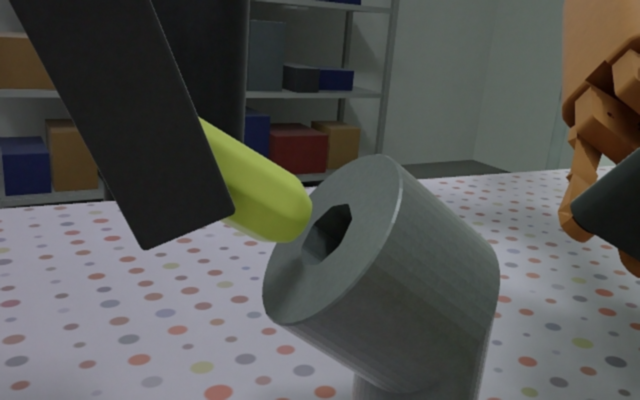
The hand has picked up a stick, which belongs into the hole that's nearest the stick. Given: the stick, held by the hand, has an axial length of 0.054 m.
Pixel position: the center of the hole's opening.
(325, 234)
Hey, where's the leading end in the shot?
(298, 221)
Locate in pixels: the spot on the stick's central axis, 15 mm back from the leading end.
(251, 194)
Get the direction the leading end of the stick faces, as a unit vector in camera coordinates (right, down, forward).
[0.77, 0.46, 0.44]
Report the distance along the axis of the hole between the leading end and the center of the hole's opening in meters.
0.008 m
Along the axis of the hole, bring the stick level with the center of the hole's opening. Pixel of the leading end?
(320, 237)
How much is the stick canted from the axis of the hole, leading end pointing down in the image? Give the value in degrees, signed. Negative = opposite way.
-5.9
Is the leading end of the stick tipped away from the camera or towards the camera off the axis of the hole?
Away
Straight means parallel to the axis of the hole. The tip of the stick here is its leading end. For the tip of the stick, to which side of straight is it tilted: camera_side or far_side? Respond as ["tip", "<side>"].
["tip", "far_side"]
